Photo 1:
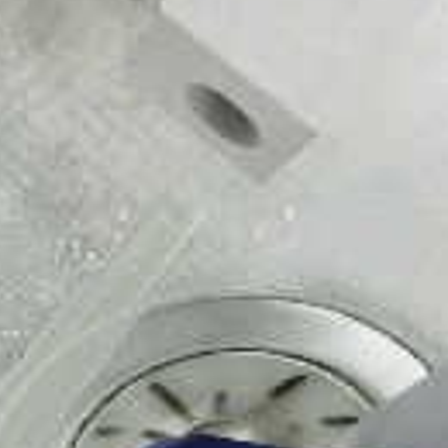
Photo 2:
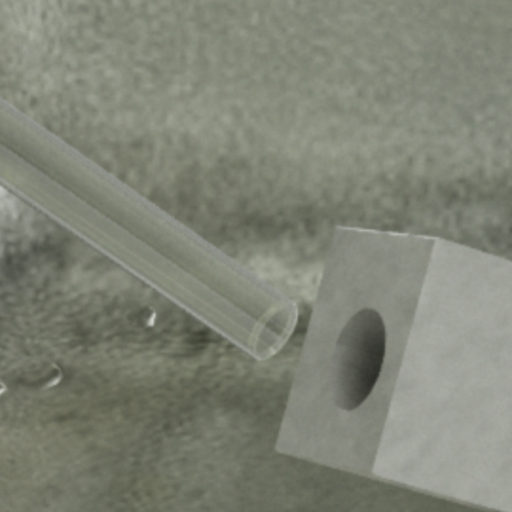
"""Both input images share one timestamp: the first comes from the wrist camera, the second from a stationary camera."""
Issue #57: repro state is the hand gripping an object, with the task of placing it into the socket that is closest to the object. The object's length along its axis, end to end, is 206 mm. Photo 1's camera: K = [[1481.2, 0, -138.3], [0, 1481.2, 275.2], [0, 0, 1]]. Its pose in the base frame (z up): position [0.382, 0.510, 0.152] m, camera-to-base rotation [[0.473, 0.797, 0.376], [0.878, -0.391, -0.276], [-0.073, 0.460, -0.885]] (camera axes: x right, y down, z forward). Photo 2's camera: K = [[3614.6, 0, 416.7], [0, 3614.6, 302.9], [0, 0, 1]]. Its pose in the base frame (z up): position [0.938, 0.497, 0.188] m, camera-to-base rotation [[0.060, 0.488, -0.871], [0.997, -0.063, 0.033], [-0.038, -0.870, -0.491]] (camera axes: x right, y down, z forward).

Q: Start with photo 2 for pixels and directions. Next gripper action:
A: Swing the object's tail end 16 degrees toward the bottom of the picture, pivoting on its leading end. Move the object 5 mm to the far side. Then slide it straight in.
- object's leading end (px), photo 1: [182, 211]
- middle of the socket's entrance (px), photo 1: [221, 115]
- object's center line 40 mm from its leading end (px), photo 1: [41, 387]
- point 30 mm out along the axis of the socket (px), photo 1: [106, 252]
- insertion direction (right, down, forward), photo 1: [0.65, -0.75, 0.12]
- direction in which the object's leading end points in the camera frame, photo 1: [0.62, -0.69, 0.39]
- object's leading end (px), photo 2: [275, 331]
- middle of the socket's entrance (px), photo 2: [357, 359]
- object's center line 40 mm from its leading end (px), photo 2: [61, 183]
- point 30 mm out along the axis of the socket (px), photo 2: [180, 305]
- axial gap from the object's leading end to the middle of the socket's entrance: 17 mm
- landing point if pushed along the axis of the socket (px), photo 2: [373, 361]
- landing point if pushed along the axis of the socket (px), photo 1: [246, 134]
